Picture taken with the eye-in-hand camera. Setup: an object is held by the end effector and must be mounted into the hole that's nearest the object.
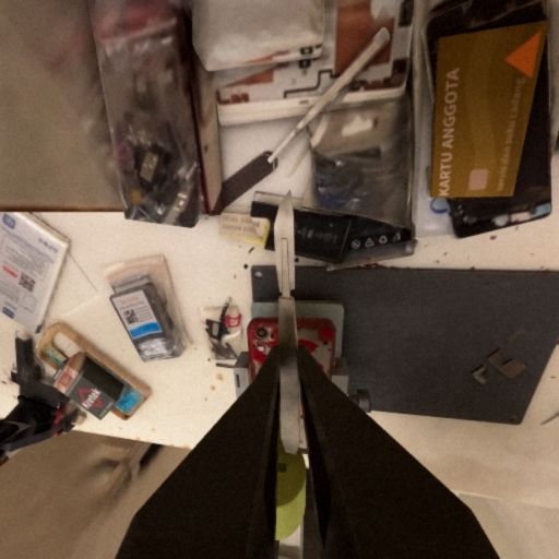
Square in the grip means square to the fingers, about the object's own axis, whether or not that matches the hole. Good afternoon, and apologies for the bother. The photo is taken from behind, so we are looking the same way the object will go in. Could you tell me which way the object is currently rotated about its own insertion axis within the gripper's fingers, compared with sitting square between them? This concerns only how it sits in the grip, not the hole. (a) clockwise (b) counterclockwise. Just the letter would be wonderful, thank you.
a

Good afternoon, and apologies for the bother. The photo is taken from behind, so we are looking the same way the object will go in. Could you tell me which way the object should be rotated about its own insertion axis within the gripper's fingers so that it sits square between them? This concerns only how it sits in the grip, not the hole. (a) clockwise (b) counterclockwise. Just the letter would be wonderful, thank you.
b

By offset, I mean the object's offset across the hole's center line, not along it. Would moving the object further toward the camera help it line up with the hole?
Yes

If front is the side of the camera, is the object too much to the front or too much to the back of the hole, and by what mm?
Too much to the back, 3.2 mm.

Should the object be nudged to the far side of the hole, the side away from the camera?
No

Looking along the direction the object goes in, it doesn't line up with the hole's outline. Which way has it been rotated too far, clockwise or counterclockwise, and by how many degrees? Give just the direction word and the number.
clockwise 9

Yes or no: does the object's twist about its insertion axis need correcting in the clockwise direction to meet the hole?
No

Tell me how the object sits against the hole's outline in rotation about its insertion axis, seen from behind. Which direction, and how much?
Clockwise, 9 degrees

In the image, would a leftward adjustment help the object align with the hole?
Yes
